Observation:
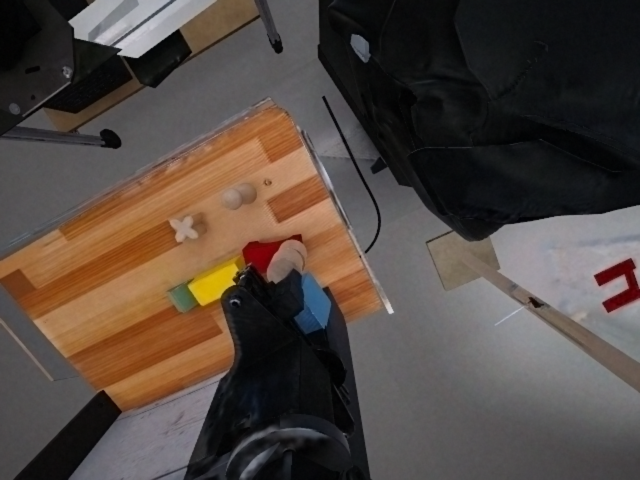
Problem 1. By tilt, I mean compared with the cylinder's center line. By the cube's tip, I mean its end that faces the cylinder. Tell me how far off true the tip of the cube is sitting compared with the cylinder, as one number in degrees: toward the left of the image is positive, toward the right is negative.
-7°
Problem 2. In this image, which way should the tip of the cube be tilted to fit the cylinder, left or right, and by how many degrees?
Left, 7 degrees
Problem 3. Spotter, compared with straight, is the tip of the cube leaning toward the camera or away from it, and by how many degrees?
Toward the camera, 11°
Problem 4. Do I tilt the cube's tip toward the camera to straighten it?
No.
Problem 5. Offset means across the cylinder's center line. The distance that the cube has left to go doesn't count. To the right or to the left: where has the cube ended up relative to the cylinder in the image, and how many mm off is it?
To the right, 18.5 mm
